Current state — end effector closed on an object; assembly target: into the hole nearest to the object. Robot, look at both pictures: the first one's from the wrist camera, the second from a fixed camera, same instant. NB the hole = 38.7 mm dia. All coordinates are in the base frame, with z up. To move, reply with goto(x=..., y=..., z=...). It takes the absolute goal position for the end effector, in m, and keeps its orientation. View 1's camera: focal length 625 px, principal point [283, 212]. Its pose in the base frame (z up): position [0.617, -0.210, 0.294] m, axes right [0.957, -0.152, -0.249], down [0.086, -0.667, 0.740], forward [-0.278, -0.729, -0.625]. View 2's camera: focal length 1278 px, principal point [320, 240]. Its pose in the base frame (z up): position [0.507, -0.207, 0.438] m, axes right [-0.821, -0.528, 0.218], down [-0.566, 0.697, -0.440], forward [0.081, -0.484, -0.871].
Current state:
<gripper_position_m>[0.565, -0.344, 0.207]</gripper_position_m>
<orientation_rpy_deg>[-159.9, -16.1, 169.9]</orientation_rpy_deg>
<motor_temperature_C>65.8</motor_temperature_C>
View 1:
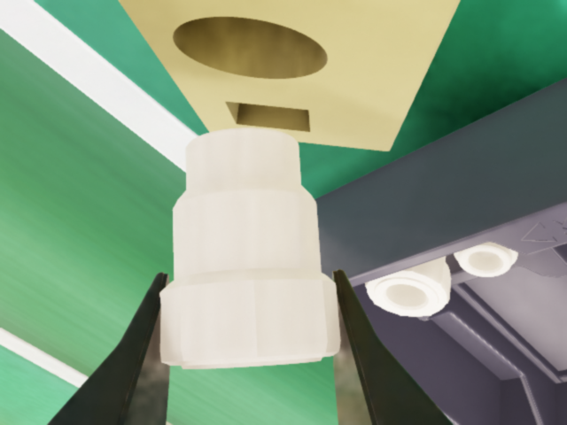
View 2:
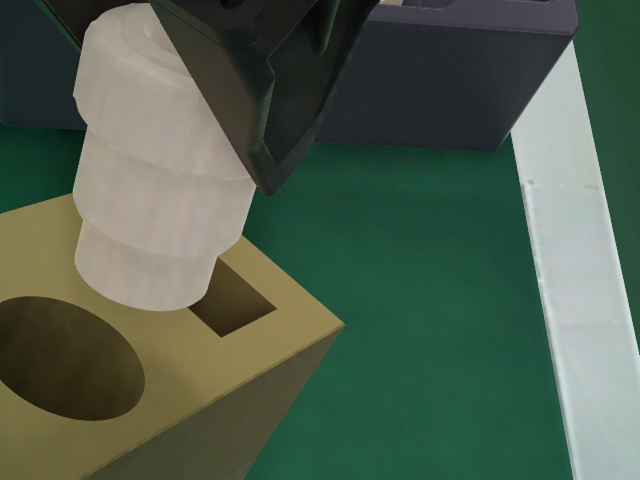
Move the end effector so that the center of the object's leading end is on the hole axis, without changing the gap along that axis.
goto(x=0.568, y=-0.334, z=0.214)

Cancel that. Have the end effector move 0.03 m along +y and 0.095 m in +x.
goto(x=0.660, y=-0.314, z=0.207)
